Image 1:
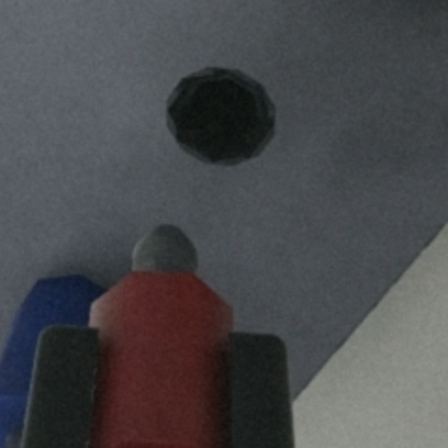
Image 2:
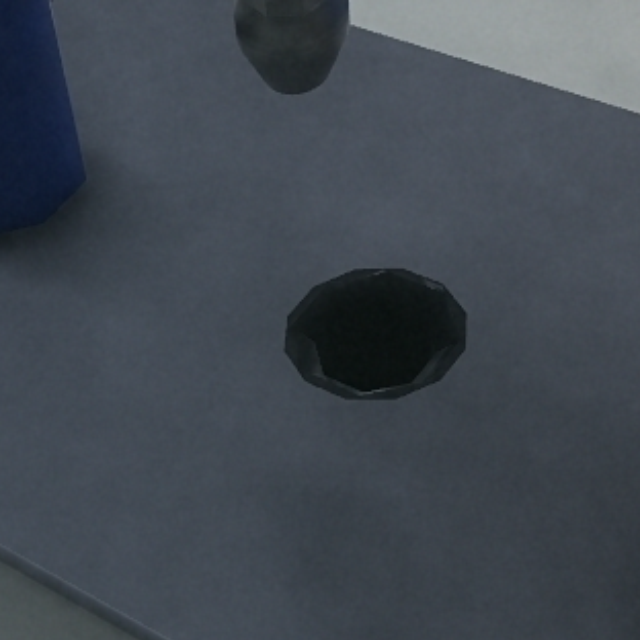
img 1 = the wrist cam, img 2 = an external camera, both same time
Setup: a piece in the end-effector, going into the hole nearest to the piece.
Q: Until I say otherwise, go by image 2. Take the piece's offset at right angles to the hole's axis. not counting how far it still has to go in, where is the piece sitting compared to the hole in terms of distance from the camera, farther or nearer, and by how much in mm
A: farther, 4.2 mm
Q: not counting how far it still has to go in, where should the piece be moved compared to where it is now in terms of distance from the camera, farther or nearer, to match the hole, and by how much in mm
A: nearer, 4.2 mm
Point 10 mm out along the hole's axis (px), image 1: (211, 152)
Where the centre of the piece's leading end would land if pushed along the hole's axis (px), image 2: (310, 300)
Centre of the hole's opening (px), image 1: (220, 117)
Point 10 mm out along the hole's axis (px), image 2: (374, 241)
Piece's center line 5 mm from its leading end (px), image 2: (291, 16)
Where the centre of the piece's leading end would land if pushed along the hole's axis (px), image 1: (192, 150)
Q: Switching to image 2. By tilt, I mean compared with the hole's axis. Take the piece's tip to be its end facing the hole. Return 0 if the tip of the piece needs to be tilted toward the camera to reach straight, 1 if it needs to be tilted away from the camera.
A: 0
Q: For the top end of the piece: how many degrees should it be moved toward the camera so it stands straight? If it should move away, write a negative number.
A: -7°
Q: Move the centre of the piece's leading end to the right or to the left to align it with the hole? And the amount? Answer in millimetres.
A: Right, 5.4 mm
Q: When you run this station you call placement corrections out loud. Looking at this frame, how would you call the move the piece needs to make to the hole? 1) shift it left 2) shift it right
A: 2
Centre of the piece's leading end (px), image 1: (166, 239)
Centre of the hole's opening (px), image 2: (374, 332)
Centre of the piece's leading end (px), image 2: (297, 71)
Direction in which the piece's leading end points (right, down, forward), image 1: [0.02, -0.47, 0.88]
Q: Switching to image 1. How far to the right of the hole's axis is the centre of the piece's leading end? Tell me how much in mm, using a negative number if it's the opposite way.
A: -2.5
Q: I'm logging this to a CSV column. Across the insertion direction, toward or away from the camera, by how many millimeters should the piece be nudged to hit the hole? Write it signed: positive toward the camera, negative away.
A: 6.3
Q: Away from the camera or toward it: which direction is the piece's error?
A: Away from the camera.
